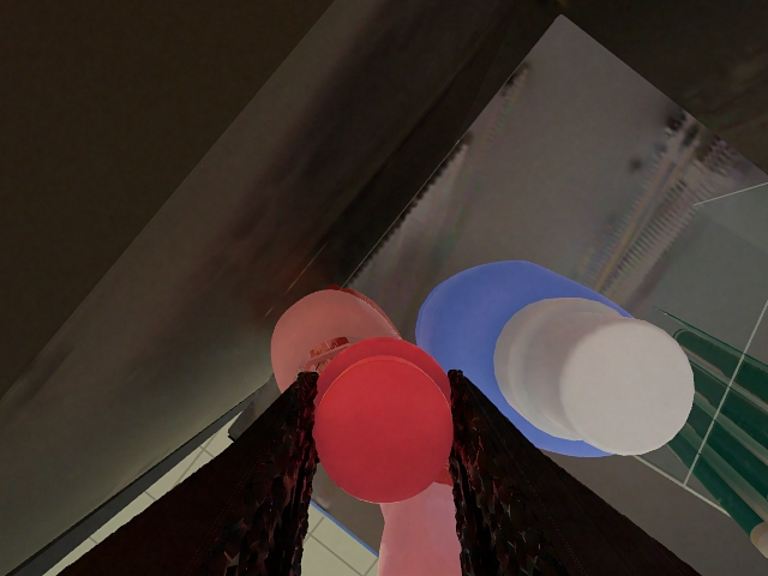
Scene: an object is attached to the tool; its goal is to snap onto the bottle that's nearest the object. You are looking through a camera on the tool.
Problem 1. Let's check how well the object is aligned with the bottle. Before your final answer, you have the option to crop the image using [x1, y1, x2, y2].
[170, 256, 490, 576]
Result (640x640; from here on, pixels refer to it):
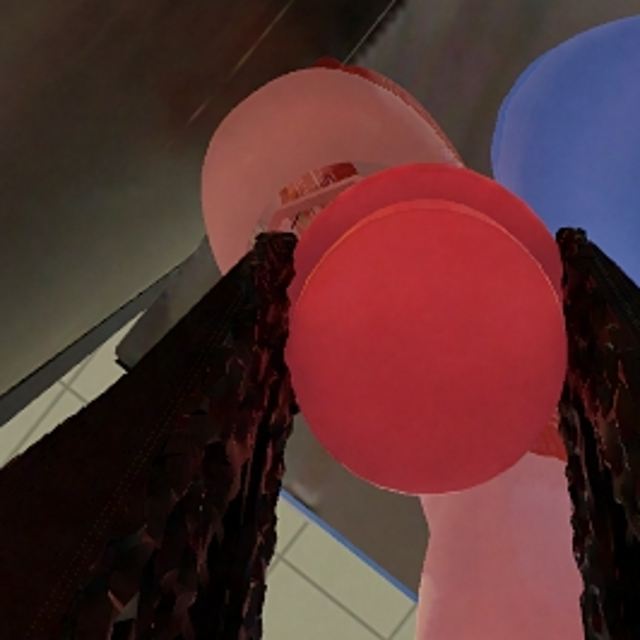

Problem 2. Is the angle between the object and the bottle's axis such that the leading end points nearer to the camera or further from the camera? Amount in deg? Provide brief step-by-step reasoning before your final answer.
Leading end at (426, 299)
20 mm back along its center line: (427, 334)
If it were straight, that would be at (429, 351)
The difference has a component of 16.6 px nearer to the camera
At about 9.38 px/mm, that's 16.6 / 9.38 = 1.8 mm
Its rear end leans asin(1.8 / 20) = 5° that way, so its leading end points further from the camera
Final answer: Further, 5°

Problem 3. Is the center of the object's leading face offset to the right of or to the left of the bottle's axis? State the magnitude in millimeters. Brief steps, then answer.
Leading end at (426, 299), bottle at (351, 290)
Gap along the axis ≈ 4.8 mm
Pushed straight on, it lands at (426, 289)
Its miss has a component of 74.0 px to the right
Scale that way ≈ 7.15 px/mm
Offset = 74.0 / 7.15 = 10.3 mm
Final answer: Right, 10.3 mm

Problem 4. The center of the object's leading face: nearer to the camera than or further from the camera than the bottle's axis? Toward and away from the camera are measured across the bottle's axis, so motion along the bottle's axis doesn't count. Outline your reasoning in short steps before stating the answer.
Leading end at (426, 299), bottle at (351, 290)
Gap along the axis ≈ 4.8 mm
Pushed straight on, it lands at (426, 289)
Its miss has a component of 11.2 px nearer to the camera
Scale that way ≈ 7.18 px/mm
Offset = 11.2 / 7.18 = 1.6 mm
Final answer: Nearer

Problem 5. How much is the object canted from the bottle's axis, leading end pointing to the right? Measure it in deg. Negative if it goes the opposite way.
1
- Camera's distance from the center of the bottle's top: 11.1 cm
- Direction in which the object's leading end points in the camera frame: [-0.01, 0.12, 0.99]
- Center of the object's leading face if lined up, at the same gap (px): (348, 300)
